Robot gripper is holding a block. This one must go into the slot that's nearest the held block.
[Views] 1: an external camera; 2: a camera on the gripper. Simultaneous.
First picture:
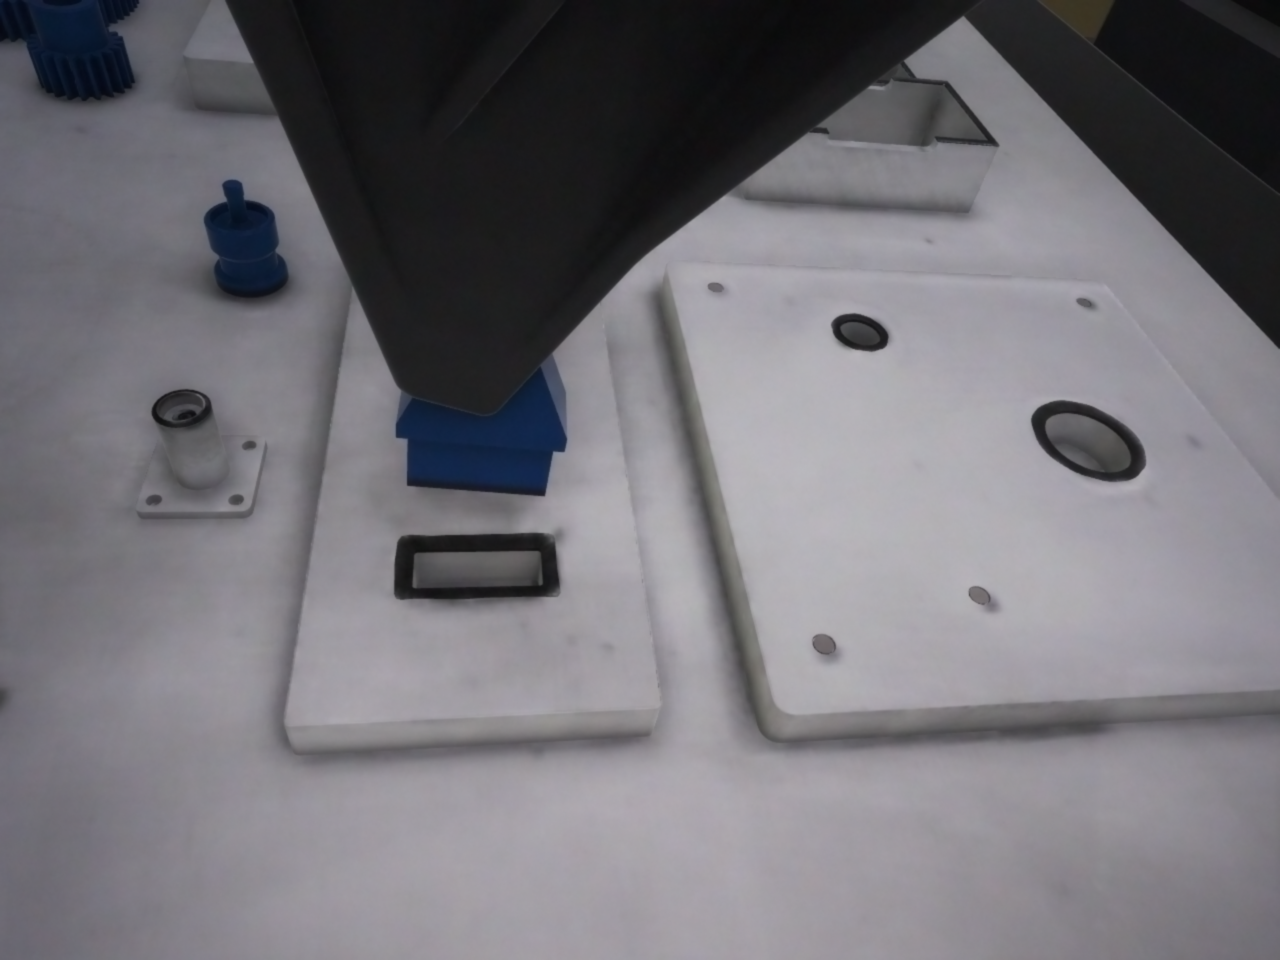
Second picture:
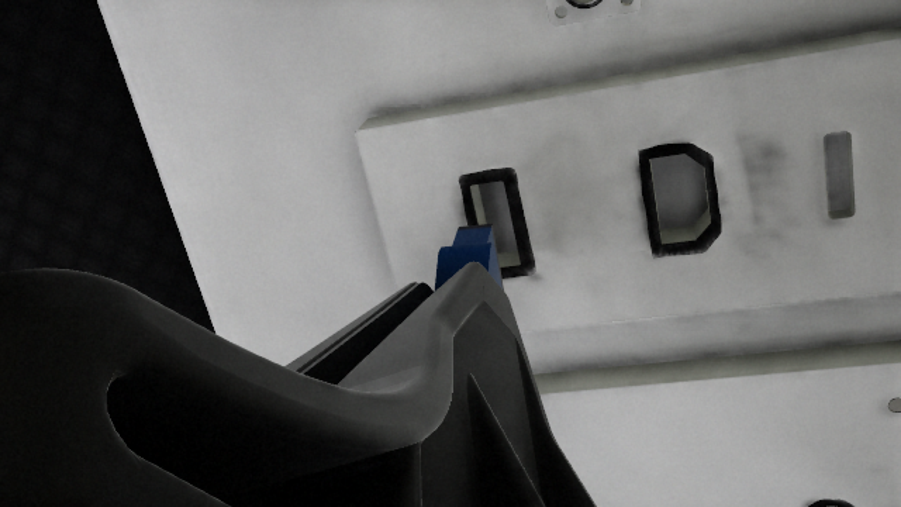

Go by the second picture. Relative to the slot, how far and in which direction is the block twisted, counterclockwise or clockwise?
It's twisted 2.8° clockwise.
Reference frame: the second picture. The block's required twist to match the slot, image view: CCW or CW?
CCW
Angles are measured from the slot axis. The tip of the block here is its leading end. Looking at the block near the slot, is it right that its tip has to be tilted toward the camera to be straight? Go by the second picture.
No
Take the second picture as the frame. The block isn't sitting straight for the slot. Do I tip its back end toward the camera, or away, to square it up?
Toward
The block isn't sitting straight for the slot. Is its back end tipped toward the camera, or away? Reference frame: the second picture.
Away
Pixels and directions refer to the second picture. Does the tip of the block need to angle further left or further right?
Further right
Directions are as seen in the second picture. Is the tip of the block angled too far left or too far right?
Too far left
